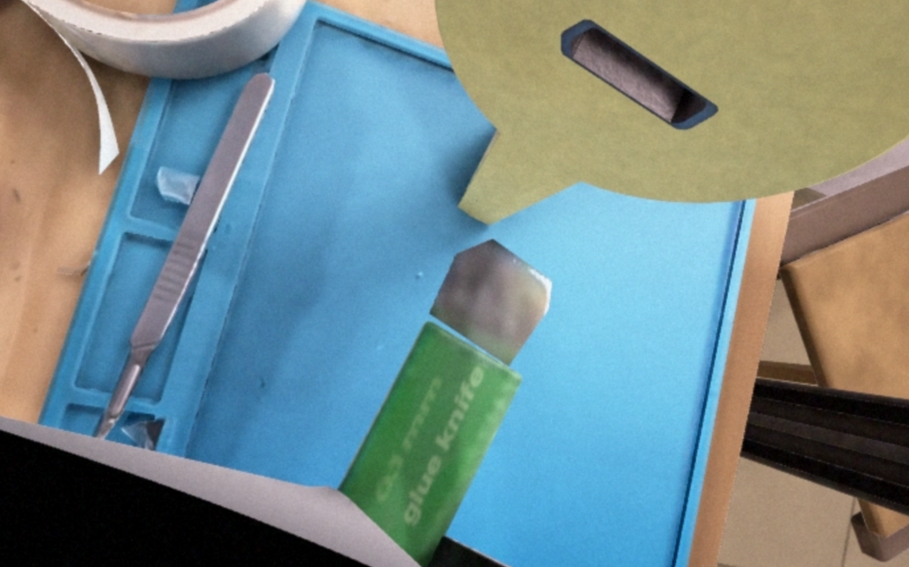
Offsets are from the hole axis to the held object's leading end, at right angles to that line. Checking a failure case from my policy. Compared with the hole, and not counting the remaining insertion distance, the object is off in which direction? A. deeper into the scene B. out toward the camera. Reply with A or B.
A
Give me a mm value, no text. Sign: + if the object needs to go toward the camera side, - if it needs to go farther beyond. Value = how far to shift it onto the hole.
9.5
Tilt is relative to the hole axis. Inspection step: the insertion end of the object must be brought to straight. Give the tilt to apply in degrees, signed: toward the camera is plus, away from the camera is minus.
-8°
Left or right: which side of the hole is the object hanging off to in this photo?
left
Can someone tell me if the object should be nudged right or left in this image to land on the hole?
It should be nudged right.
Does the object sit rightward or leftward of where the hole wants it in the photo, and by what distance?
Leftward, 4.6 mm
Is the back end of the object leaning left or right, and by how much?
Left, 2°
